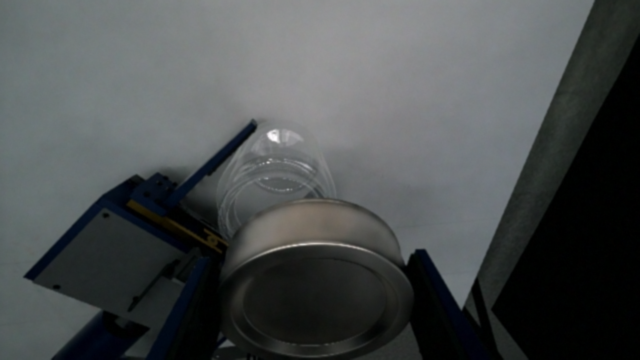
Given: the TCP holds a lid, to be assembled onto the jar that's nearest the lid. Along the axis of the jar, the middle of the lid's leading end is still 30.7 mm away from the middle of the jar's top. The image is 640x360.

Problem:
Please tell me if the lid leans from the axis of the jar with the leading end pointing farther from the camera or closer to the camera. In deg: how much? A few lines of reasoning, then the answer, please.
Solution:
If it were straight, the lid would be seen about 48° from end-on
It's seen about 50° from end-on
Its tail end leans 50 - 48 = 2° farther from the camera, so its leading end points closer to the camera
Answer: Closer, 2°
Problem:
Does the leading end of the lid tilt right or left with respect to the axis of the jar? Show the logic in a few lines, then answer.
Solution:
Leading end at (314, 268)
20 mm back along its center line: (315, 315)
If it were straight, that would be at (319, 314)
The difference has a component of 4.2 px left
At about 2.85 px/mm, that's 4.2 / 2.85 = 1.5 mm
Its tail end leans asin(1.5 / 20) = 4° that way, so its leading end points right
Answer: Right
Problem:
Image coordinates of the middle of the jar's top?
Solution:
(276, 226)
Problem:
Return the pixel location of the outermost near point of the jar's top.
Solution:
(273, 175)
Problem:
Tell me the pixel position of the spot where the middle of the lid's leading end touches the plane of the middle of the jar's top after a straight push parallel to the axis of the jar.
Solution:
(309, 224)
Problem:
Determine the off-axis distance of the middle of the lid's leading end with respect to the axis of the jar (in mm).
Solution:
17.8 mm
